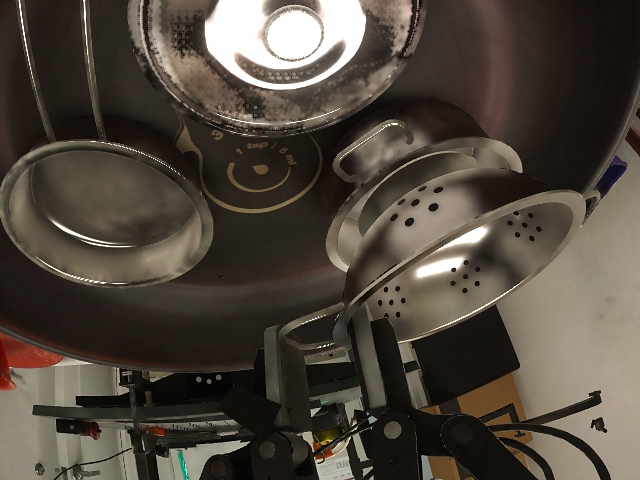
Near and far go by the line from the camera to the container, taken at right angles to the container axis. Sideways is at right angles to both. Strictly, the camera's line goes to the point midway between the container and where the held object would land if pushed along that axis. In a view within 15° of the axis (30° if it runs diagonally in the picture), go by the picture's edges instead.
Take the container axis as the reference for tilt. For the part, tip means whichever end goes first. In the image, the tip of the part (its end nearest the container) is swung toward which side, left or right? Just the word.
left
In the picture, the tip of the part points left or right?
left
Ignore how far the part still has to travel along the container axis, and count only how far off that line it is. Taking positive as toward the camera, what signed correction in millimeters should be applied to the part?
-19.8 mm
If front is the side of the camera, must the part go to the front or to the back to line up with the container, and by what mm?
To the back, 19.8 mm.
